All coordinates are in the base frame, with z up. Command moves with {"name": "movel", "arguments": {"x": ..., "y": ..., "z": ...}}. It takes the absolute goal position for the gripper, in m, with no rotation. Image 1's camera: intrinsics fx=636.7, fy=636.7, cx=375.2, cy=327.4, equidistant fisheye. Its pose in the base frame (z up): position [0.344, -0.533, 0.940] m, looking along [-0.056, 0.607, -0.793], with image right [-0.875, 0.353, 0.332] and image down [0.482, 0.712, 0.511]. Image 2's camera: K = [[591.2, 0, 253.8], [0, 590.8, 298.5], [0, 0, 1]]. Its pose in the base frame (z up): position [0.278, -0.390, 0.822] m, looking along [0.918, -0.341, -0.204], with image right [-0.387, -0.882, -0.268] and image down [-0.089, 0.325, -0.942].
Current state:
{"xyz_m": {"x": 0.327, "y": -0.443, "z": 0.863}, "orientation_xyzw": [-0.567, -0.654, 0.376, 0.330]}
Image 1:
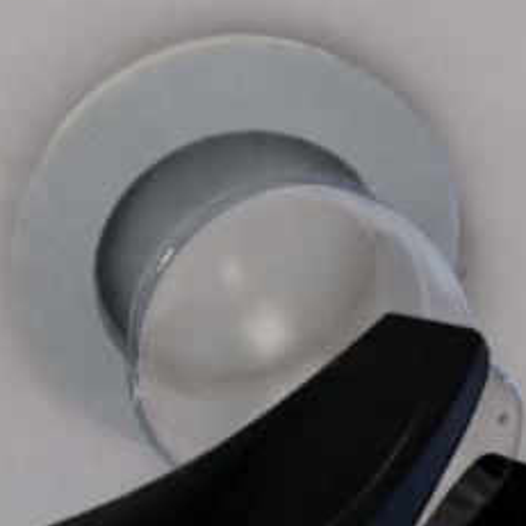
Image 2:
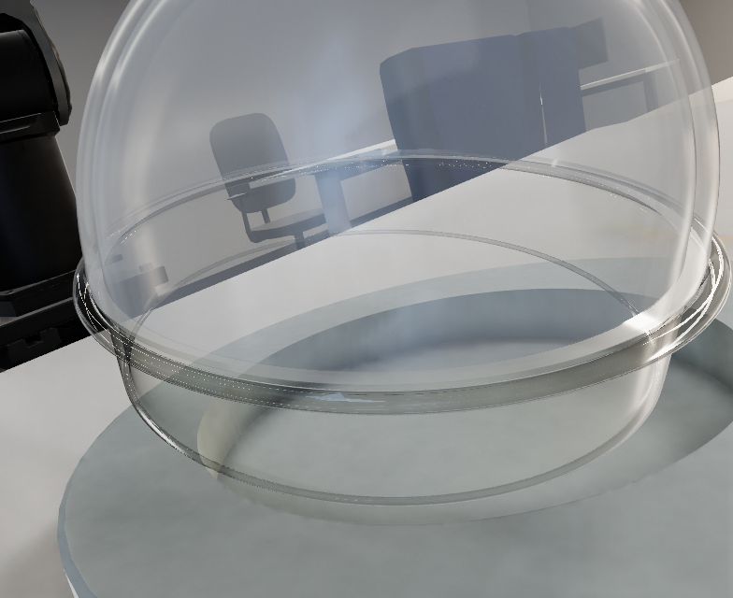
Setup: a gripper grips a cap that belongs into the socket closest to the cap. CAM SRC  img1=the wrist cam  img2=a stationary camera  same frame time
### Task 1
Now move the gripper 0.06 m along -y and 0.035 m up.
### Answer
{"name": "movel", "arguments": {"x": 0.327, "y": -0.503, "z": 0.898}}
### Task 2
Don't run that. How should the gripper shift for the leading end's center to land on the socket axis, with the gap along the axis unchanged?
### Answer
{"name": "movel", "arguments": {"x": 0.327, "y": -0.453, "z": 0.863}}
